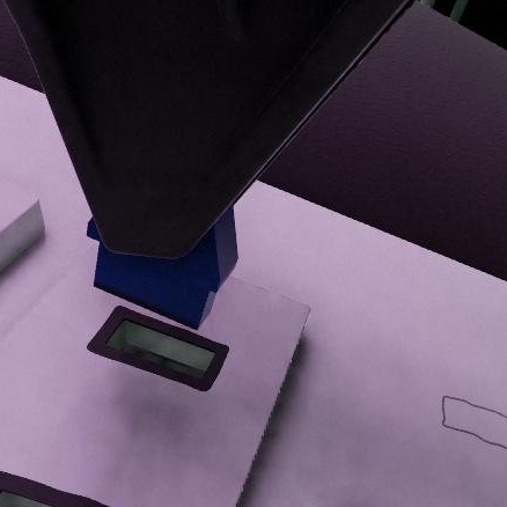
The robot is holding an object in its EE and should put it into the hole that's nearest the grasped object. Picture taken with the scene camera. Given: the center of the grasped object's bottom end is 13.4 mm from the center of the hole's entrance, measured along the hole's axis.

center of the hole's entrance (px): (162, 347)
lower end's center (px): (154, 299)
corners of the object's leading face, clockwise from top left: (92, 286), (113, 269), (210, 311), (197, 330)
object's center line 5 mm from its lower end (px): (159, 276)
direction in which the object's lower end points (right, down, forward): [-0.41, 0.73, 0.55]
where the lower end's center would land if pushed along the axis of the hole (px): (154, 343)
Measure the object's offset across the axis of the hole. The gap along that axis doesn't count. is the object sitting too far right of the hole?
no
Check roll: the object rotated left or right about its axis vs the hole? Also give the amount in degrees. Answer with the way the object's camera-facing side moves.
left, 0.2°
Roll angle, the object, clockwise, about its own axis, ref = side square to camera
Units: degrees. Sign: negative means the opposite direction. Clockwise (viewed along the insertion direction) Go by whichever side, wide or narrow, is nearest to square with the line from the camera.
18.2
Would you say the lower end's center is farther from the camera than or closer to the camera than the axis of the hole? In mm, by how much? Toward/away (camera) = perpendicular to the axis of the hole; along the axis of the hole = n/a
farther, 1 mm
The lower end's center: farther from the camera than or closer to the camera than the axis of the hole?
farther
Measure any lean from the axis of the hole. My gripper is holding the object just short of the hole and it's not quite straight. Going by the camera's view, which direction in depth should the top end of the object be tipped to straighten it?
Toward the camera
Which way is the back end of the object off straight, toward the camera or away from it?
Away from the camera, by 11.2°.
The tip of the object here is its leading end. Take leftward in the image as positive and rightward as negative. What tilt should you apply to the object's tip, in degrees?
-9.8°
